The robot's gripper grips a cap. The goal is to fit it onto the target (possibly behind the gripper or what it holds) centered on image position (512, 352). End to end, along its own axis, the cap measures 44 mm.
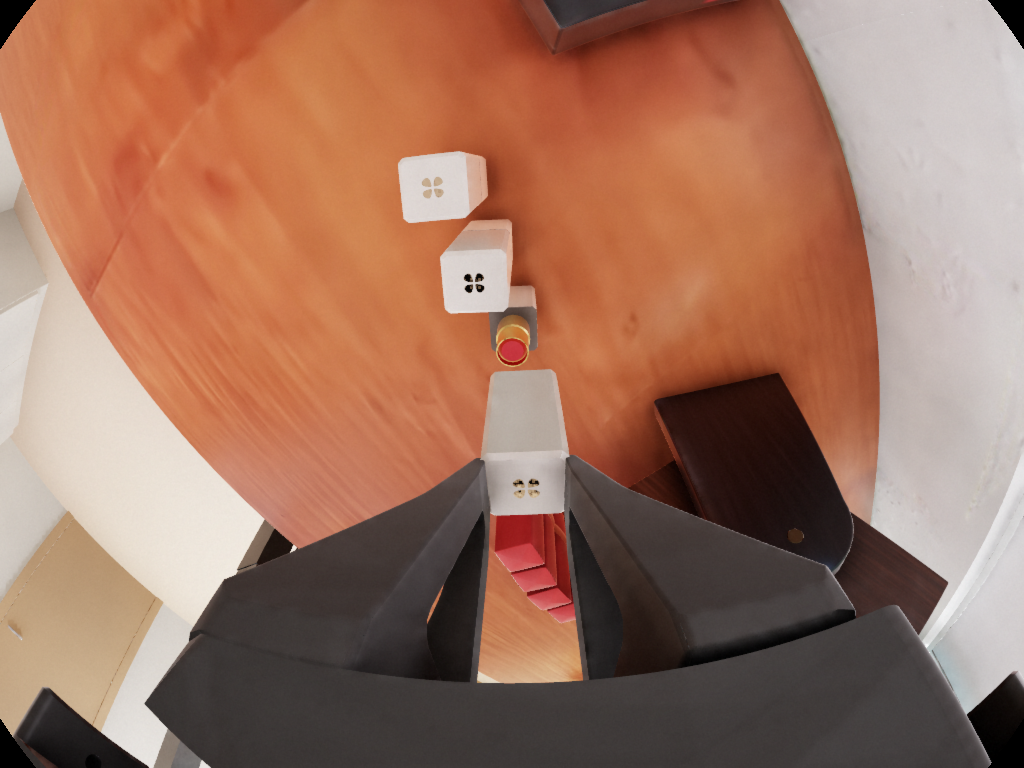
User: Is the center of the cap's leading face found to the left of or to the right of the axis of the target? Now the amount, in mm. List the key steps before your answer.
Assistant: Leading end at (524, 398), target at (512, 352)
Gap along the axis ≈ 32.3 mm
Pushed straight on, it lands at (524, 356)
Its miss has a component of 11.7 px to the right
Scale that way ≈ 2.49 px/mm
Offset = 11.7 / 2.49 = 4.7 mm
Answer: right, 4.7 mm
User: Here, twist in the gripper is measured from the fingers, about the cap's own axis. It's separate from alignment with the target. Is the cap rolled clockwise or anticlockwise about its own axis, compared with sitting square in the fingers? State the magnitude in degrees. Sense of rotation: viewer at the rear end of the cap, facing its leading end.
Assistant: 0°
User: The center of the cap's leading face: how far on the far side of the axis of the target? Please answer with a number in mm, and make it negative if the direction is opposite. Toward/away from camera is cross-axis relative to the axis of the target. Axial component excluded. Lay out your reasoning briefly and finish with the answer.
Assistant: Leading end at (524, 398), target at (512, 352)
Gap along the axis ≈ 32.3 mm
Pushed straight on, it lands at (524, 356)
Its miss has a component of 4.4 px further from the camera
Scale that way ≈ 2.25 px/mm
Offset = 4.4 / 2.25 = 2.0 mm
Answer: 2.0
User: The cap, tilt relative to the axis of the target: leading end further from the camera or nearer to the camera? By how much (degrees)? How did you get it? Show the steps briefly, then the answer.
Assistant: Leading end at (524, 398)
30 mm back along its center line: (525, 454)
If it were straight, that would be at (524, 455)
The difference has a component of 1.4 px nearer to the camera
At about 2.8 px/mm, that's 1.4 / 2.8 = 0.5 mm
Its rear end leans asin(0.5 / 30) = 1° that way, so its leading end points further from the camera
Answer: further, 1°
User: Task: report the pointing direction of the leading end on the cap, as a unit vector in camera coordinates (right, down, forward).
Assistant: [0.01, -0.48, 0.88]
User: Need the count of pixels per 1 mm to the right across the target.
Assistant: 2.5
